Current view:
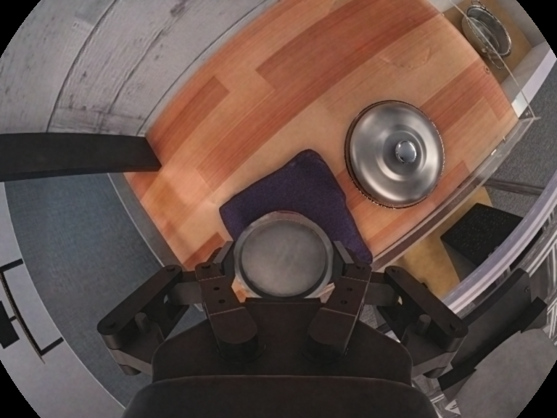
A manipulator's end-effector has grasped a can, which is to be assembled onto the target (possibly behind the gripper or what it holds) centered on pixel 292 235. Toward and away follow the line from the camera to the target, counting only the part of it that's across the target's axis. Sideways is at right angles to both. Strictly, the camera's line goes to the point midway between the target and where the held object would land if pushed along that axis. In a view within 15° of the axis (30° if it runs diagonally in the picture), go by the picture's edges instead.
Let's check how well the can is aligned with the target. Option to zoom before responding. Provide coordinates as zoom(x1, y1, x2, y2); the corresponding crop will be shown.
zoom(150, 100, 430, 380)
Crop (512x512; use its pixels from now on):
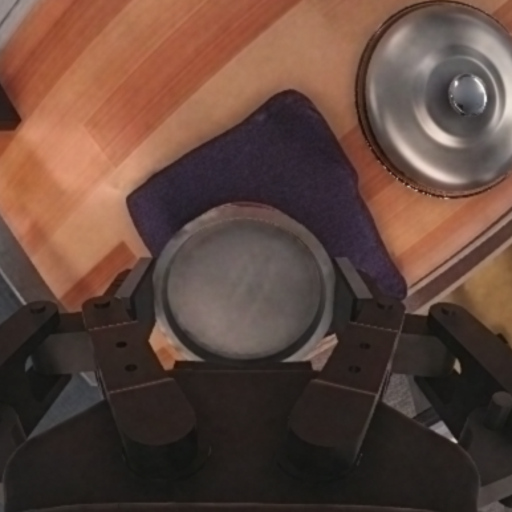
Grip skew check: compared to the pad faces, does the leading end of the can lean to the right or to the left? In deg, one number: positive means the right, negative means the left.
1
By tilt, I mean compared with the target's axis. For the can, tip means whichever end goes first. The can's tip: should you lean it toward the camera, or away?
toward
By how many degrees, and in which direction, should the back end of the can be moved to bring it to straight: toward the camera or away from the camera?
7°, away from the camera
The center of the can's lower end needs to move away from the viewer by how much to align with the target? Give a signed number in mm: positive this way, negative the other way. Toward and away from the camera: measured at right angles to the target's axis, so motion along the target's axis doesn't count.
-9.6
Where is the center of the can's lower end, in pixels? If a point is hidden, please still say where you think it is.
(244, 272)
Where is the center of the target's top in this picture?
(260, 247)
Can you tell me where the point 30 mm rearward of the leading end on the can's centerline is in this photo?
(243, 298)
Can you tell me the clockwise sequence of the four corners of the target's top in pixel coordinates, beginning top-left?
(114, 189), (305, 80), (412, 304), (222, 376)
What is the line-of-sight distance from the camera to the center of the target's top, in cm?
17.7 cm
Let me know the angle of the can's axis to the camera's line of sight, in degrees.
19°
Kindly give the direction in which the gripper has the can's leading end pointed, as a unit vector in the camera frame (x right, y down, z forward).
[0.03, -0.14, 0.99]
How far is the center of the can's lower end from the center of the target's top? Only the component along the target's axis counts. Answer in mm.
9.9 mm
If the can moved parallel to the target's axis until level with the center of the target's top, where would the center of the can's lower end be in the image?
(248, 264)
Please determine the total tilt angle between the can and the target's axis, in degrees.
11°
